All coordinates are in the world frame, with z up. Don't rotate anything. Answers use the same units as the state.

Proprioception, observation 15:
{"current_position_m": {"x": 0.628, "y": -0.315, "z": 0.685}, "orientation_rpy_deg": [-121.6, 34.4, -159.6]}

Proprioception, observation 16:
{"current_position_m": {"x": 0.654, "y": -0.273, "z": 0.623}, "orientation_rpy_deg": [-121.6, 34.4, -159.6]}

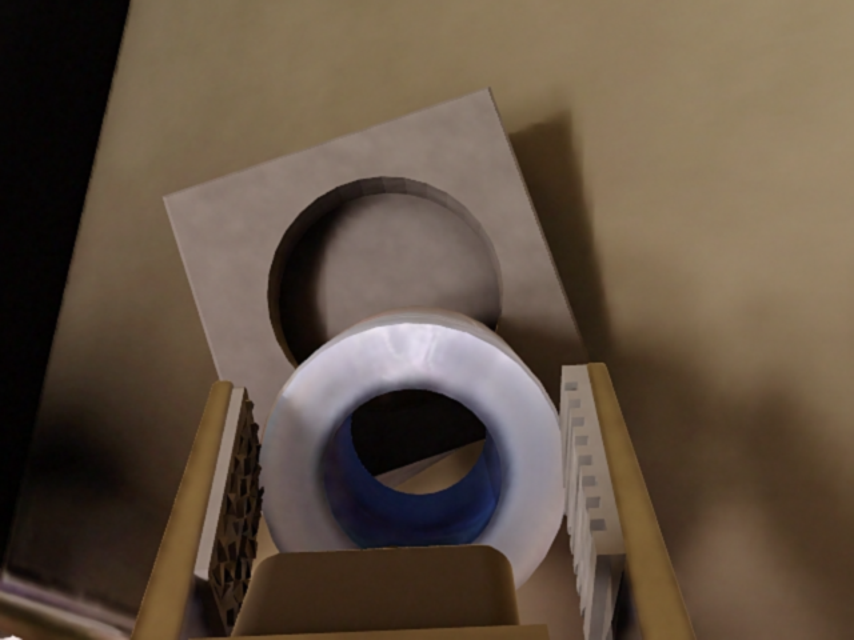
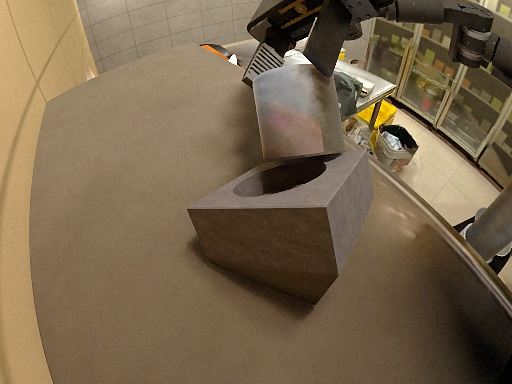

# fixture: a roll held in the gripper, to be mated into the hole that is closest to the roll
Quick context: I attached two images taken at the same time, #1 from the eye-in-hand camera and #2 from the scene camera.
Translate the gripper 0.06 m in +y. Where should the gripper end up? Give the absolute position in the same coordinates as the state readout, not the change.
{"x": 0.654, "y": -0.213, "z": 0.623}
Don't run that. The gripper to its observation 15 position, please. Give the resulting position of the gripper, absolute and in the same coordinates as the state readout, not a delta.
{"x": 0.628, "y": -0.315, "z": 0.685}
